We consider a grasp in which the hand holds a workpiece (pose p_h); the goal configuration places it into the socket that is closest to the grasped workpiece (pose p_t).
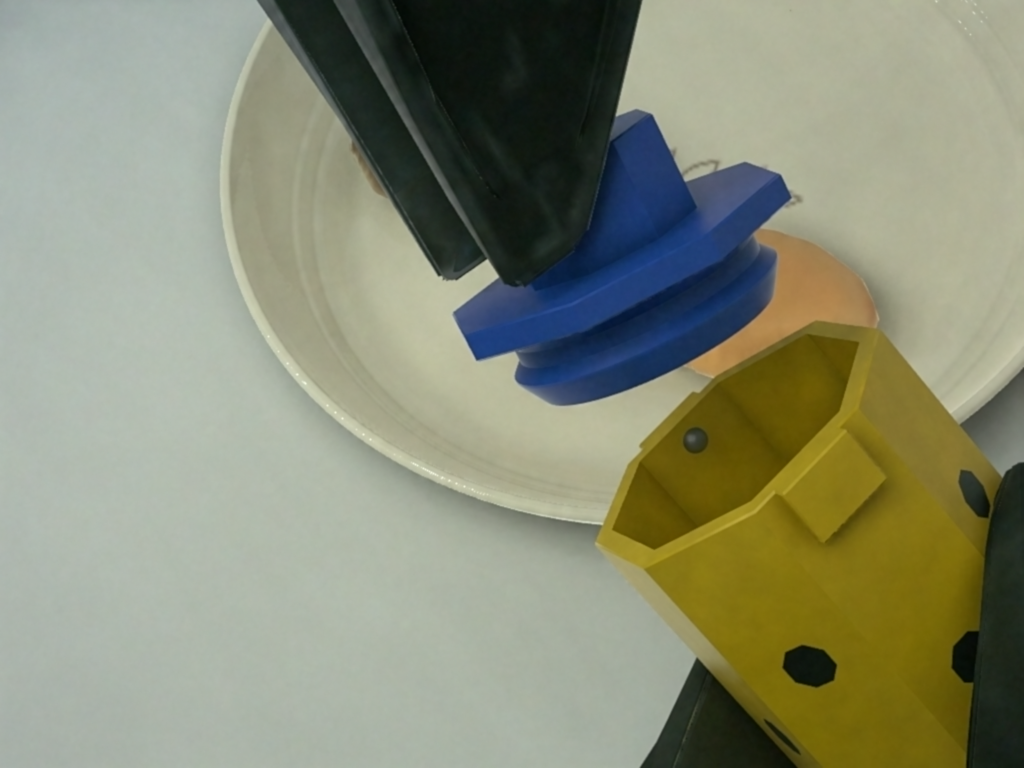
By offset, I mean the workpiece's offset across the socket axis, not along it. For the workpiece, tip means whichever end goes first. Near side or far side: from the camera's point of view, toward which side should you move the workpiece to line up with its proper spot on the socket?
Far side

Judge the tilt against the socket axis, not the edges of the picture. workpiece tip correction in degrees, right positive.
14

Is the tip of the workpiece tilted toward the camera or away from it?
toward

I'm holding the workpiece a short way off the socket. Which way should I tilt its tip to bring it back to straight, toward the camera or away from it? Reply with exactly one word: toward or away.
away

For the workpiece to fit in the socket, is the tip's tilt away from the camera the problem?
No

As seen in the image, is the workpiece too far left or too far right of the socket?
Too far right

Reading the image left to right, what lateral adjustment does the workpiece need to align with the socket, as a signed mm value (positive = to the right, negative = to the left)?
-1 mm

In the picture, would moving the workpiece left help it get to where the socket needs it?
Yes
